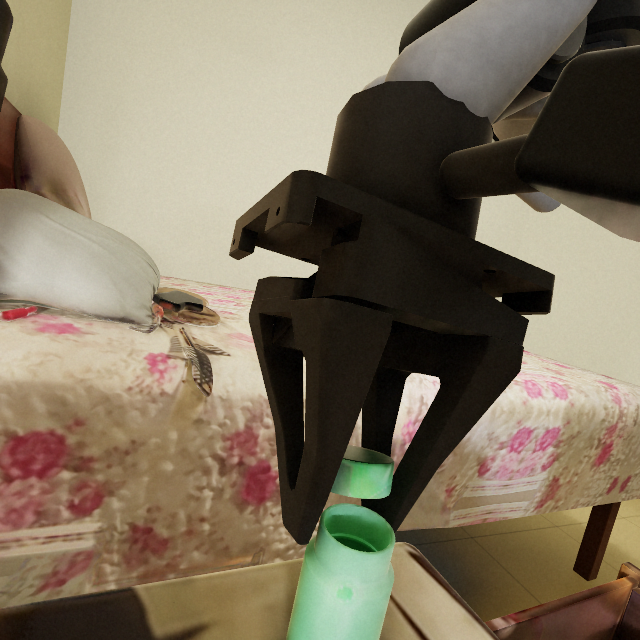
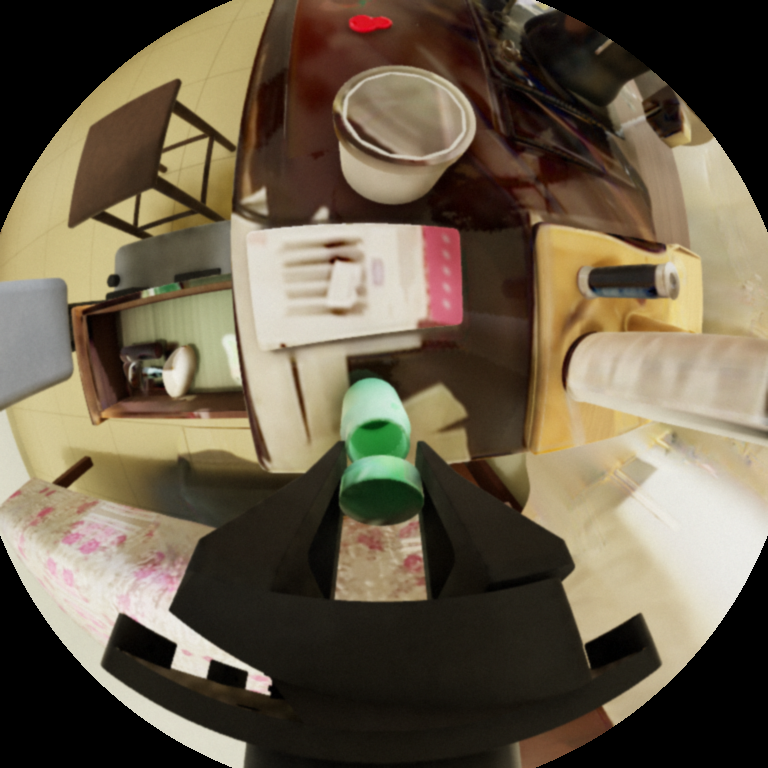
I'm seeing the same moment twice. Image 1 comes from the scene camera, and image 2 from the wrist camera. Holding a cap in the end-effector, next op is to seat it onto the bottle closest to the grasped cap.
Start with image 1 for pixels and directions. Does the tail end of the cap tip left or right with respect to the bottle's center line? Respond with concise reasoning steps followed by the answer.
Leading end at [347, 484]
10 mm back along its center line: [351, 454]
If it were straight, that would be at [353, 457]
The difference has a component of 2.4 px left
At about 2.94 px/mm, that's 2.4 / 2.94 = 0.8 mm
Its tail end leans asin(0.8 / 10) = 5° that way, so its leading end points right
=> left
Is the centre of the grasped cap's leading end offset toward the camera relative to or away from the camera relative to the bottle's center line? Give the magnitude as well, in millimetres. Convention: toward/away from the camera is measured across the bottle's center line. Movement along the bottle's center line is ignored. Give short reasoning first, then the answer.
Image 1: leading end at [347, 484], bottle at [357, 526]
Image 2: leading end at [381, 481], bottle at [378, 447]
Let g be the gap along the axis, d the offset away from image 1's camera, and s the offset to the right in image 1
s ≈ -6.4 mm
In image 1 it looks 11.3 mm out along the axis: 0.84 g + 0.55 d + 0.01 s = 11.3
In image 2 it looks -1.2 mm across the axis (right is positive): -0.7 d - 0.71 s = -1.2
Solving: g = 8.2 mm, d = 8.2 mm
=> away, 8.2 mm
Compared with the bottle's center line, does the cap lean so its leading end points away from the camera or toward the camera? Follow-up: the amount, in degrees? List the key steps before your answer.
If it were straight, the cap would be seen about 61° from end-on
It's seen about 76° from end-on
Its tail end leans 76 - 61 = 15° away from the camera, so its leading end points toward the camera
=> toward, 15°
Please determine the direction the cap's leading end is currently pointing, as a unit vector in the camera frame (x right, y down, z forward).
[-0.17, 0.98, -0.14]
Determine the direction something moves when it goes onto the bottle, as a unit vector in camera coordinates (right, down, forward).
[-0.20, 0.97, 0.13]
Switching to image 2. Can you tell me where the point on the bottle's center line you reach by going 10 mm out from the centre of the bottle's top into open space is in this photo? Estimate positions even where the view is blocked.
[380, 461]
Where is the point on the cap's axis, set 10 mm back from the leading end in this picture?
[381, 503]
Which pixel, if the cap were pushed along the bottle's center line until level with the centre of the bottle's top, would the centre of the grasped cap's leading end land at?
[379, 469]
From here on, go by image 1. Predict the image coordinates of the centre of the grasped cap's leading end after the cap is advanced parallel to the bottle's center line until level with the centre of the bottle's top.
[342, 506]
